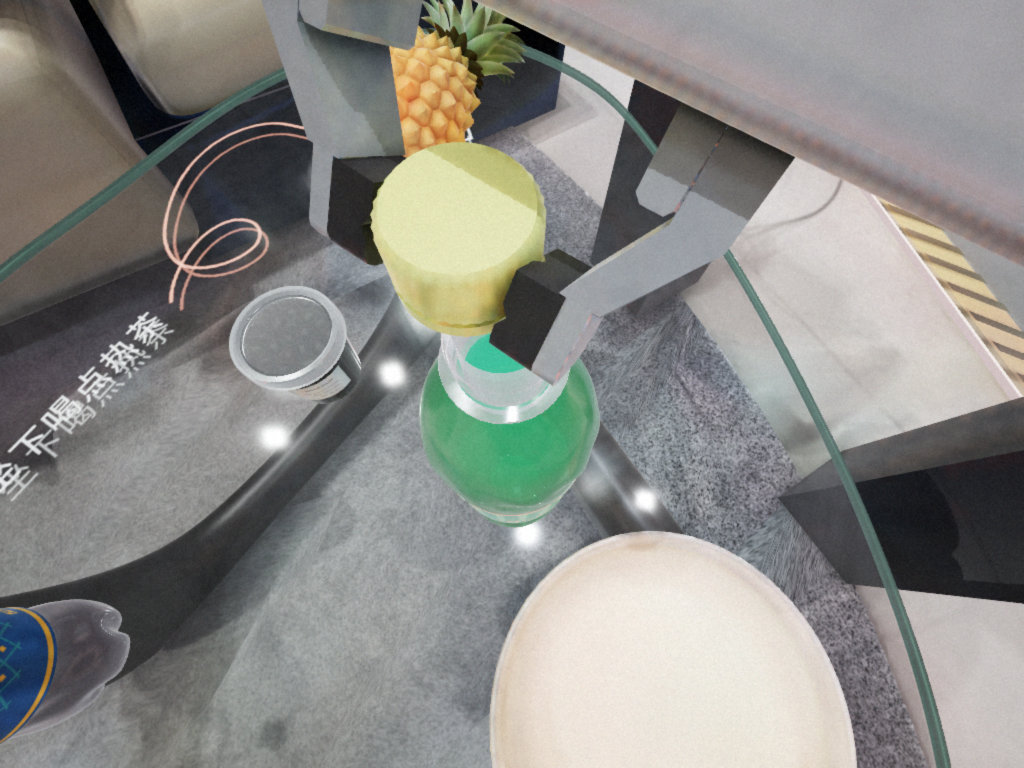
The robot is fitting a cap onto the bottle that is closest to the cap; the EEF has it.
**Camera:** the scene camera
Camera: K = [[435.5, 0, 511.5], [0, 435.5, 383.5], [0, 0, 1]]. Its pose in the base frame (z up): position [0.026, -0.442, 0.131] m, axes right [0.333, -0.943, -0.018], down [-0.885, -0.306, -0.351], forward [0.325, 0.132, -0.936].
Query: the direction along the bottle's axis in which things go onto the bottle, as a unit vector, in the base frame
[0.00, 0.00, -1.00]
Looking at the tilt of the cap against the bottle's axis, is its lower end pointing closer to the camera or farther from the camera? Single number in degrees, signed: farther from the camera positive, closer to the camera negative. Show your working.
If it were straight, the cap would be seen about 36° from end-on
It's seen about 33° from end-on
Its upper end leans 36 - 33 = 3° closer to the camera, so its lower end points farther from the camera
=> 3
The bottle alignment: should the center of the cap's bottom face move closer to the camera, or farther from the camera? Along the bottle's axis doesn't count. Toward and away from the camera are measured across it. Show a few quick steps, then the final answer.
Lower end at (468, 269), bottle at (501, 326)
Gap along the axis ≈ 4.9 mm
Pushed straight on, it lands at (470, 282)
Its miss has a component of 47.4 px farther from the camera
Scale that way ≈ 4.02 px/mm
Offset = 47.4 / 4.02 = 11.8 mm
=> Closer
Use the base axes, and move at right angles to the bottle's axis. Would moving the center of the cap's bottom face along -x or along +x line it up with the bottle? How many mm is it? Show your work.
Move right ≈ 5.3 mm, along [0.46, -0.89, 0.00]
Move farther from the camera ≈ -11.8 mm, along [0.89, 0.46, 0.00]
x: 5.3 × 0.46 + -11.8 × 0.89 = -8.1 mm
=> -x, 8.1 mm
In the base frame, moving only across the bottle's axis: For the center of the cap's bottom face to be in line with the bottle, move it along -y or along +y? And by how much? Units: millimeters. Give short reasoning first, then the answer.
Move right ≈ 5.3 mm, along [0.46, -0.89, 0.00]
Move farther from the camera ≈ -11.8 mm, along [0.89, 0.46, 0.00]
y: 5.3 × -0.89 + -11.8 × 0.46 = -10.1 mm
=> -y, 10.1 mm
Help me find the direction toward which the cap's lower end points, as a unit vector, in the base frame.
[0.03, 0.03, -1.00]
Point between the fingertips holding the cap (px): (445, 302)
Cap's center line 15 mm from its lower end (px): (460, 221)
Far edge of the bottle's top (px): (493, 275)
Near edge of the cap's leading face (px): (476, 335)
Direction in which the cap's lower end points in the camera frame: [0.00, 0.31, 0.95]
